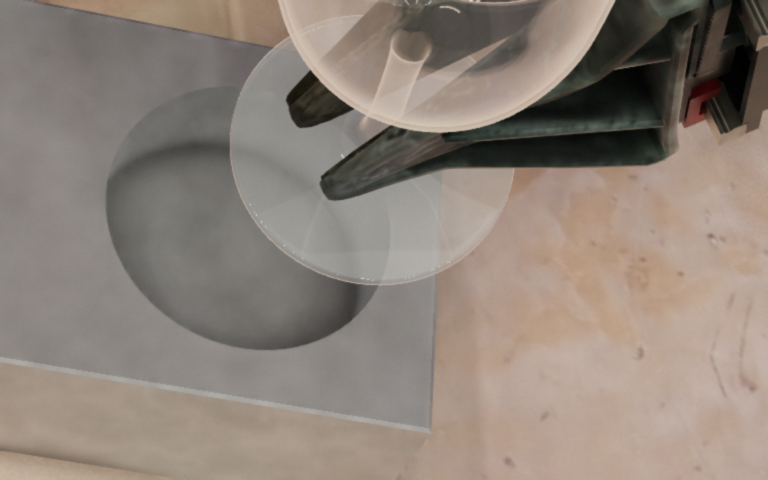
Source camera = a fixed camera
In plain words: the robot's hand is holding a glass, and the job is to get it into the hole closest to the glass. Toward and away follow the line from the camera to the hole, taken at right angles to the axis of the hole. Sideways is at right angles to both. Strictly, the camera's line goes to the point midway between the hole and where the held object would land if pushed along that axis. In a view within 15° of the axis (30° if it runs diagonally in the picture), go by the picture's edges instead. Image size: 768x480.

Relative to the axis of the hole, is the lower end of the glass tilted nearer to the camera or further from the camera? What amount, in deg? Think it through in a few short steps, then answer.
If it were straight, the glass would be seen about 33° from end-on
It's seen about 22° from end-on
Its top leans 33 - 22 = 11° nearer to the camera, so its lower end points further from the camera
So: Further, 11°
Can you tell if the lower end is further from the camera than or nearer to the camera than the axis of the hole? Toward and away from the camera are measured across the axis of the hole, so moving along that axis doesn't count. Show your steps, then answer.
Lower end at (372, 150), hole at (249, 215)
Gap along the axis ≈ 11.6 mm
Pushed straight in, it lands at (358, 172)
Its miss has a component of 92.7 px further from the camera
Scale that way ≈ 3.59 px/mm
Offset = 92.7 / 3.59 = 25.8 mm
So: Further
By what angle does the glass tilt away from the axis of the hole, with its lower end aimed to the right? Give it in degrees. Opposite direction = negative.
4
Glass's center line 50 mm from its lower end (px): (402, 70)
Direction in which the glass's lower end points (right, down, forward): [-0.14, 0.33, 0.94]
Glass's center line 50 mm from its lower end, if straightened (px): (436, 47)
